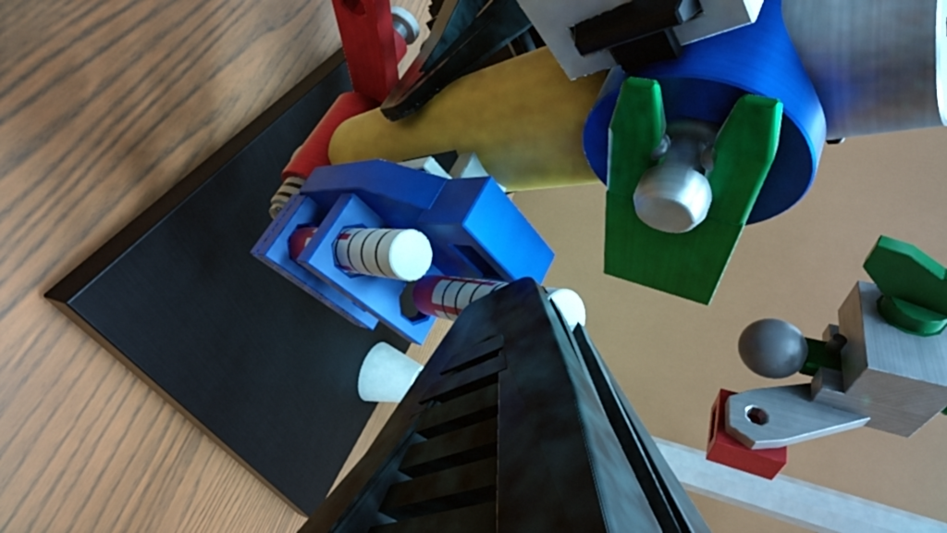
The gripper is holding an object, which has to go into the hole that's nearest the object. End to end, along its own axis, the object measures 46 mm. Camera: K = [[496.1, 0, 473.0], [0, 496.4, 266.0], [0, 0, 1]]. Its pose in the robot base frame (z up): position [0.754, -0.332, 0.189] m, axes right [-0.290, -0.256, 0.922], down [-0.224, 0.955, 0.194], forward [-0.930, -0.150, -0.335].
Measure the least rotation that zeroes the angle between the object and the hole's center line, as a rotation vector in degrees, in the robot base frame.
[1, -11, -1]
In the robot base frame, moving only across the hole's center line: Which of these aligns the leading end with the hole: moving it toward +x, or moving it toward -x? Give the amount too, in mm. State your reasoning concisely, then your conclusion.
Move toward the bottom of the picture ≈ 1.9 mm, along [-0.09, 0.99, 0.05]
Move further from the camera ≈ -0.2 mm, along [-0.88, -0.10, 0.46]
x: 1.9 × -0.09 + -0.2 × -0.88 = 0.0 mm
Answer: 0.0 mm
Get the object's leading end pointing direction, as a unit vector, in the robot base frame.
[-0.62, -0.03, -0.78]
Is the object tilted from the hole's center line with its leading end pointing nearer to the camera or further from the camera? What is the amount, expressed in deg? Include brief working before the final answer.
If it were straight, the object would be seen about 38° from end-on
It's seen about 27° from end-on
Its rear end leans 38 - 27 = 11° nearer to the camera, so its leading end points further from the camera
Answer: 11° further
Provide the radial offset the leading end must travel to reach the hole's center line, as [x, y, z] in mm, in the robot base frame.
[0.0, 1.9, 0.0]
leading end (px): [425, 293]
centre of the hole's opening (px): [418, 300]
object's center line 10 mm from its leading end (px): [446, 297]
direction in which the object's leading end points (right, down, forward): [-0.53, -0.04, 0.84]
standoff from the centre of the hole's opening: 1.9 mm
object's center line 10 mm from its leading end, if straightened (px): [453, 298]
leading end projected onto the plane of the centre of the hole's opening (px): [420, 292]
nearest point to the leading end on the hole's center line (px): [422, 301]
